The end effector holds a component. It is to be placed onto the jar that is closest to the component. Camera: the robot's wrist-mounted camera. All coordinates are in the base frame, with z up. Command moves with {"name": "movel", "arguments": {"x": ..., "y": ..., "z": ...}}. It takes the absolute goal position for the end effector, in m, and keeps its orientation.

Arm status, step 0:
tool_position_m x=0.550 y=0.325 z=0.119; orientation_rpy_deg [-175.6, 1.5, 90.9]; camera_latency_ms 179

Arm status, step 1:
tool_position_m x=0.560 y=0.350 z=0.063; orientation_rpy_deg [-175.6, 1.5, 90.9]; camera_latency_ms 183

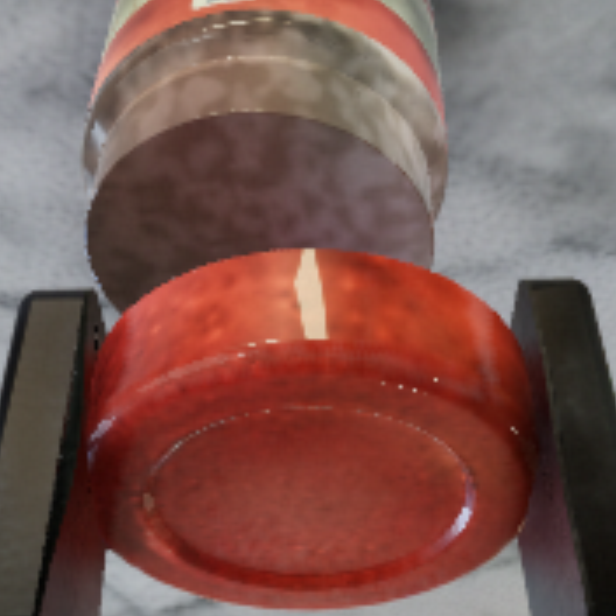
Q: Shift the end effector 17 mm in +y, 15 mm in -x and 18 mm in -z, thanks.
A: {"name": "movel", "arguments": {"x": 0.545, "y": 0.367, "z": 0.045}}

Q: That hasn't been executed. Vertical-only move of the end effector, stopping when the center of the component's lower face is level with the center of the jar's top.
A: {"name": "movel", "arguments": {"x": 0.560, "y": 0.350, "z": 0.042}}

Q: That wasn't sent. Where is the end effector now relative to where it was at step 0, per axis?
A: x=0.010 y=0.025 z=-0.056
